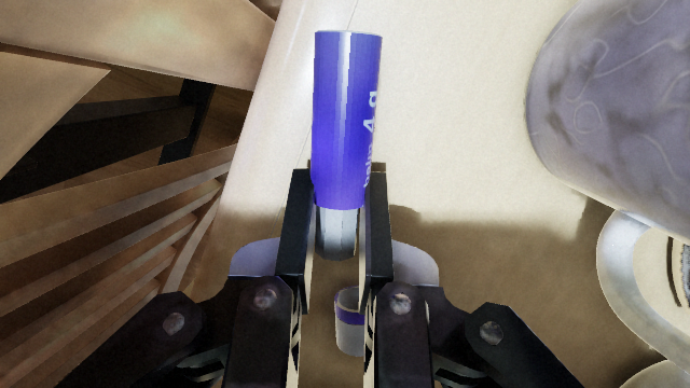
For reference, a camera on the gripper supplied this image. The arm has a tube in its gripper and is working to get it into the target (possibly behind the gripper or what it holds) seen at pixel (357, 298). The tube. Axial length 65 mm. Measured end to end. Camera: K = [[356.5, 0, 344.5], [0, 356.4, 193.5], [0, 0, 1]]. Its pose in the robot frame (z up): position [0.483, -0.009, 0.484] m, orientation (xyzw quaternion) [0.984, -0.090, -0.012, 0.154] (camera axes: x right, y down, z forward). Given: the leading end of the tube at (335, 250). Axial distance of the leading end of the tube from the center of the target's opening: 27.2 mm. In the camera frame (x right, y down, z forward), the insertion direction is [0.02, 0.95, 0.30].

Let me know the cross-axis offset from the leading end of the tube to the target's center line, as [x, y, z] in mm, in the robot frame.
[7.3, -1.2, -13.5]
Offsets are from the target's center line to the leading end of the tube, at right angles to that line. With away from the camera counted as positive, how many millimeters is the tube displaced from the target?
-13 mm
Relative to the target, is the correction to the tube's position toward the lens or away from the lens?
Away from the lens
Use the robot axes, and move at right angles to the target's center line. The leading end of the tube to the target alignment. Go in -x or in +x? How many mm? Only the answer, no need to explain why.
+x, 7 mm
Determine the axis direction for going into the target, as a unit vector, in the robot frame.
[-0.16, -0.99, 0.00]
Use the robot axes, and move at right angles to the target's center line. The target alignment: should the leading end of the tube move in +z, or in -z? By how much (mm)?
-z, 14 mm
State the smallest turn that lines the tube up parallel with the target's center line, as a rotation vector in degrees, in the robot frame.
[-2, 0, 5]
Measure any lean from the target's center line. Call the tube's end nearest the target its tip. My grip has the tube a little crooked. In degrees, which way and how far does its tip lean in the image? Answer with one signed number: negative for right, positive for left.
5°
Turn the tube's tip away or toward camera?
toward
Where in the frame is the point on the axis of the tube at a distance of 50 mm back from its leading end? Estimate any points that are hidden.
(345, 92)
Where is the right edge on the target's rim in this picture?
(377, 297)
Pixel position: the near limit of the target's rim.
(358, 310)
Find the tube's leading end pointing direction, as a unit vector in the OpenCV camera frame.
[-0.07, 0.94, 0.34]
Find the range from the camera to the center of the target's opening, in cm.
14.3 cm
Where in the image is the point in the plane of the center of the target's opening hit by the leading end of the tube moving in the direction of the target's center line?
(337, 321)
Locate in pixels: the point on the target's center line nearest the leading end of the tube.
(356, 233)
